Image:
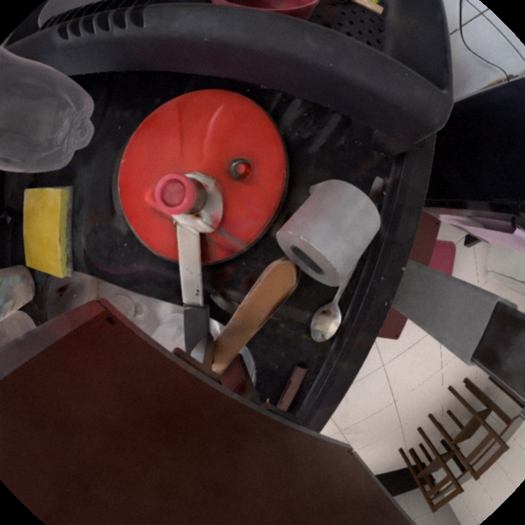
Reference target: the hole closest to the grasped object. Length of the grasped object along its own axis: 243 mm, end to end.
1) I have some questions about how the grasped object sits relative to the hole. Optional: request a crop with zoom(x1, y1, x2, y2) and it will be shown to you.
zoom(200, 240, 340, 380)
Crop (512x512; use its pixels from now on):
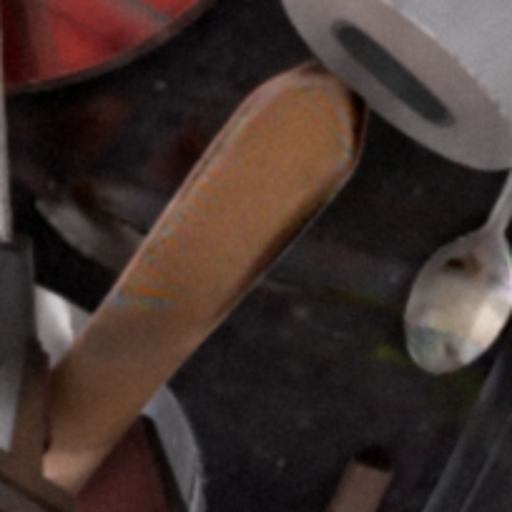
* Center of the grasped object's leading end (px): (339, 83)
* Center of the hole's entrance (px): (392, 75)
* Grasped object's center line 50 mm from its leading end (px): (195, 269)
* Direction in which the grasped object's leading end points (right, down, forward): [0.61, -0.76, 0.20]
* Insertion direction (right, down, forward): [0.65, -0.74, 0.18]
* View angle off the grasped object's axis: 74°

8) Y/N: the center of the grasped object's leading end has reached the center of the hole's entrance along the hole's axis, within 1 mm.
No
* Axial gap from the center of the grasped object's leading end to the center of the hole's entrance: 5.6 mm
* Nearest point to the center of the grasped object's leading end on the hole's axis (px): (375, 95)
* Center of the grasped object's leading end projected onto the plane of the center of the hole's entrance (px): (355, 64)
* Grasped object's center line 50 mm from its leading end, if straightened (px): (185, 261)

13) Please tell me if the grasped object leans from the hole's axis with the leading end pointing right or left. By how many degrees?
Left, 3°

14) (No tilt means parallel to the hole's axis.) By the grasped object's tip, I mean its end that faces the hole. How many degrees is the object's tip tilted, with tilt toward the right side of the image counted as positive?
-3°

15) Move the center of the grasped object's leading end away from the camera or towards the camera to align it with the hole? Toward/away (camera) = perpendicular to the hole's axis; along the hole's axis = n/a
Towards

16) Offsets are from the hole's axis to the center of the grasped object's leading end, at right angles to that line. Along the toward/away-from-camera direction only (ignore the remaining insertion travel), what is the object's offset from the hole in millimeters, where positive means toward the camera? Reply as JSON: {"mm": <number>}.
{"mm": -11.1}
